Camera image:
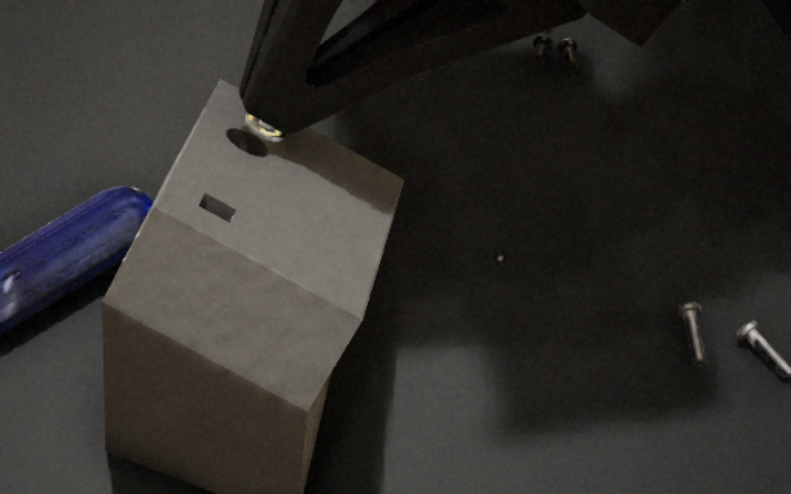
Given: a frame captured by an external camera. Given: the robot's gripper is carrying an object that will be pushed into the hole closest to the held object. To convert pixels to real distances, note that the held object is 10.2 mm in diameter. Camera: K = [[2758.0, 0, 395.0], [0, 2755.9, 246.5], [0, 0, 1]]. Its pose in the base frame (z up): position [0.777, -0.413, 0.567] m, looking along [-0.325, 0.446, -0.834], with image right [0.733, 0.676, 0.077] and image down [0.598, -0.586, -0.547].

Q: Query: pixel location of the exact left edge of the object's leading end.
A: [242, 121]
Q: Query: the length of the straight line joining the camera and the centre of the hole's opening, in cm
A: 62.9 cm
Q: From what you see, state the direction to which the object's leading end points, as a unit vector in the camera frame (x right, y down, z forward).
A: [-0.47, 0.79, 0.39]
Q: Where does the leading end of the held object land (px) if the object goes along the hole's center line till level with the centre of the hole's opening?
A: [257, 140]
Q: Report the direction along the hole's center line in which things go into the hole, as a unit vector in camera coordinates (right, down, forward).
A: [-0.47, 0.79, 0.39]
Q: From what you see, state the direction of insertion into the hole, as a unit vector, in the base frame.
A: [0.00, -0.61, -0.79]
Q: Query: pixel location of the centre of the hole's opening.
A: [247, 142]
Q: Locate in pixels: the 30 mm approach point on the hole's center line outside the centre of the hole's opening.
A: [308, 34]
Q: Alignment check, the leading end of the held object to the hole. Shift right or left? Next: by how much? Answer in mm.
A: left, 2 mm
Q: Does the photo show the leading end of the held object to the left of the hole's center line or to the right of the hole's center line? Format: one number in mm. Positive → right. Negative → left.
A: +2
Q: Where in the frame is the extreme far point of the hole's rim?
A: [252, 134]
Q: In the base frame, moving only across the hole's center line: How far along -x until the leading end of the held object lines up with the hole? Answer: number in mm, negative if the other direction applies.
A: 0
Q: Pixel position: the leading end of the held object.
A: [262, 132]
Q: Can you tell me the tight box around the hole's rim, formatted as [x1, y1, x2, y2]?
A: [226, 128, 269, 156]
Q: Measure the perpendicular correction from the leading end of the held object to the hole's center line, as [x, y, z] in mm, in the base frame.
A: [0.1, -3.4, 2.6]
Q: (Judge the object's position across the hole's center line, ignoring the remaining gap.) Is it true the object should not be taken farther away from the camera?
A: Yes
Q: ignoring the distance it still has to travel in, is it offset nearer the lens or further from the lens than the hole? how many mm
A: further from the lens, 4 mm
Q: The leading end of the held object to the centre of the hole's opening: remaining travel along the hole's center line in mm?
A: 2 mm
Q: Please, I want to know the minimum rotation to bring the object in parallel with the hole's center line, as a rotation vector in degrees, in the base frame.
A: [0, 0, 0]
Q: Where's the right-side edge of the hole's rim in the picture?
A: [268, 154]
